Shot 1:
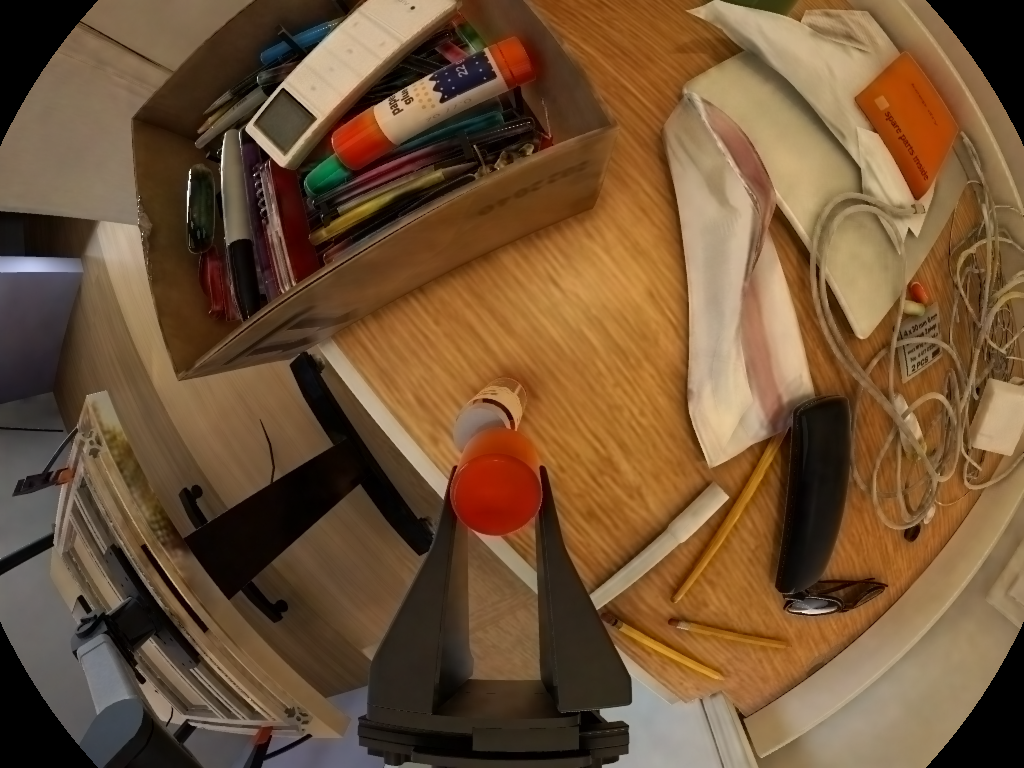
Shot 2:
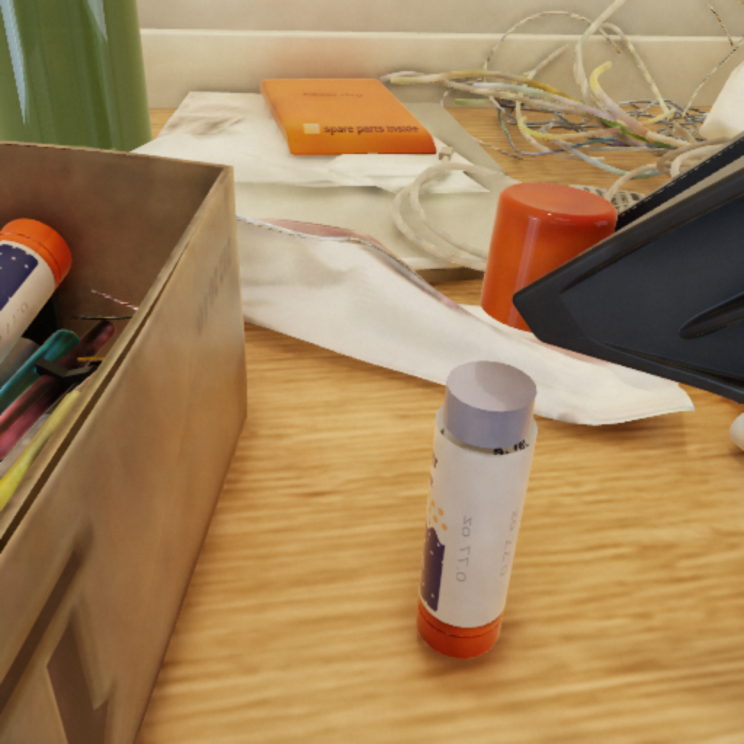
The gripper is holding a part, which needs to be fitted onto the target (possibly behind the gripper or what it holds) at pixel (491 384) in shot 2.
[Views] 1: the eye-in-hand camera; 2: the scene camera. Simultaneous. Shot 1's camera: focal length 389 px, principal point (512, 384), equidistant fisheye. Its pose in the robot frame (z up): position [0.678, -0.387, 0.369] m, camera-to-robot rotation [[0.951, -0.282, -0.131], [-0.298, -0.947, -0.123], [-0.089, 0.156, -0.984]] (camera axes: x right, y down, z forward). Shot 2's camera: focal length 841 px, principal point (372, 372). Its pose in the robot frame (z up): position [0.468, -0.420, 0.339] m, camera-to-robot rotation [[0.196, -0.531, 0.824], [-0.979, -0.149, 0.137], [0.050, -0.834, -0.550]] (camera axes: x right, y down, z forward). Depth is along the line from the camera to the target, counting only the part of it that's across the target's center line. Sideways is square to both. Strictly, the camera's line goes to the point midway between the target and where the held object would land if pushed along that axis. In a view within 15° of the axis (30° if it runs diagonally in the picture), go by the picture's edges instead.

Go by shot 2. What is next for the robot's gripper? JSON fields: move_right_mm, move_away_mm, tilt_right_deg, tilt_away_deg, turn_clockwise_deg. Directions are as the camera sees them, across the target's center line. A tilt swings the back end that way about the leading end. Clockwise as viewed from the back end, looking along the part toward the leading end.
{"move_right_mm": -7.4, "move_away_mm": -8.0, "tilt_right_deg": -2, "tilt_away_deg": -5, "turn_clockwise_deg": 0}
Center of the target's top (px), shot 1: (480, 435)
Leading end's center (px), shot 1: (499, 464)
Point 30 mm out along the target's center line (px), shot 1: (464, 462)
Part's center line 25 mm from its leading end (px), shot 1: (497, 495)
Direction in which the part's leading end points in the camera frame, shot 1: [-0.01, -0.17, 0.99]
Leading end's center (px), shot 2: (535, 310)
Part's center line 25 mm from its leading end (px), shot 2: (557, 208)
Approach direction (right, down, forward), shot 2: [-0.05, 0.83, 0.55]
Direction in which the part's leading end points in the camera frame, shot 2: [-0.10, 0.87, 0.48]
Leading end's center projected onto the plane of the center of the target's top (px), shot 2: (524, 372)
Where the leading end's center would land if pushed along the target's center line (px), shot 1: (505, 448)
